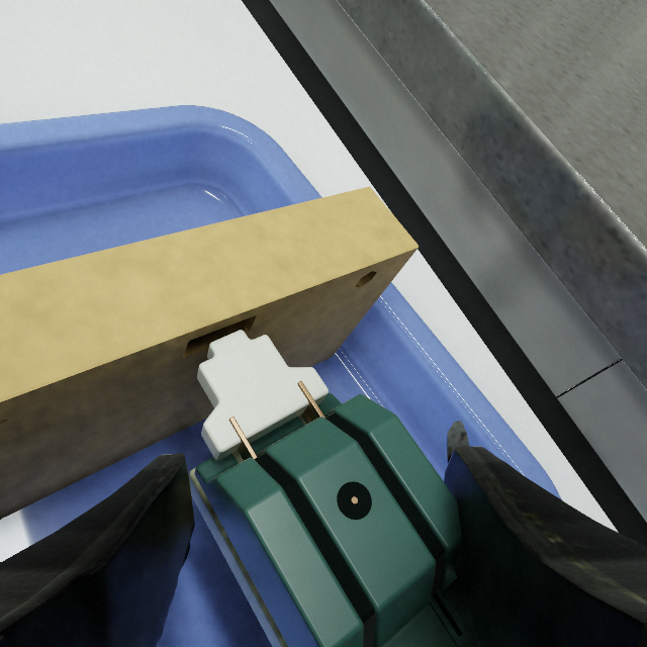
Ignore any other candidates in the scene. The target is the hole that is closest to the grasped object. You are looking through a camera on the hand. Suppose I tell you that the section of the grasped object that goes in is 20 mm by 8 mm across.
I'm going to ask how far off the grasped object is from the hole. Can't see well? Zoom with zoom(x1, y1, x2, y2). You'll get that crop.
zoom(90, 277, 460, 647)
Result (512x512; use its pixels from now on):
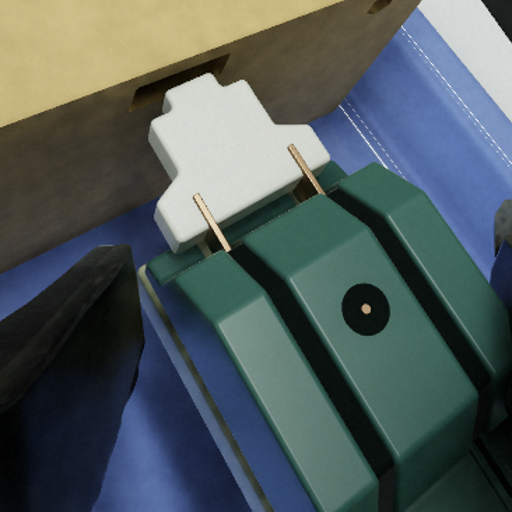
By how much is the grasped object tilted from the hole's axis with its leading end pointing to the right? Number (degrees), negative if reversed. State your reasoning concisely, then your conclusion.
Leading end at (185, 90)
50 mm back along its center line: (330, 326)
If it were straight, that would be at (334, 323)
The difference has a component of 4.3 px to the left
At about 6.02 px/mm, that's 4.3 / 6.02 = 0.7 mm
Its tail end leans asin(0.7 / 50) = 1° that way, so its leading end points to the right
So: 1
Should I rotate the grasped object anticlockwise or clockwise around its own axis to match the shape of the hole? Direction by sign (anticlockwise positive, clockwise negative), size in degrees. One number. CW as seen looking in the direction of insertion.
-7
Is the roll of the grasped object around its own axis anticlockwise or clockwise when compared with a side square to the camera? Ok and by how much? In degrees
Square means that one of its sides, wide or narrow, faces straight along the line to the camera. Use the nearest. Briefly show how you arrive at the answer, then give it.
Across its leading end, its midline runs from (161, 100) to (208, 80)
Square to the camera, that would run from (162, 104) to (208, 76)
So it's rolled about 20° clockwise
So: clockwise, 20 deg
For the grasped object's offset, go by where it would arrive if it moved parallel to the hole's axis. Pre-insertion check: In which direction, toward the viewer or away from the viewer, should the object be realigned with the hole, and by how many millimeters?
Away from the viewer, 3.3 mm
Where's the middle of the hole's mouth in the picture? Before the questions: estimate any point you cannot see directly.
(180, 81)
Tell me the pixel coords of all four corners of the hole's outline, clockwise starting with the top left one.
(136, 88), (231, 52), (219, 76), (128, 112)
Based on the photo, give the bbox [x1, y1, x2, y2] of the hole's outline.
[128, 52, 231, 112]
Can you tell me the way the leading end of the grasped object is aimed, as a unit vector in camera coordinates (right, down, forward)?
[-0.55, -0.79, 0.29]
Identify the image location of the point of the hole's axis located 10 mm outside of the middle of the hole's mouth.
(207, 123)
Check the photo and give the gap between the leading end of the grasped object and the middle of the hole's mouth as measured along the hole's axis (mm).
3.2 mm
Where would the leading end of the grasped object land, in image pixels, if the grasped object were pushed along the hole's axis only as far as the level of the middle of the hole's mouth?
(177, 76)
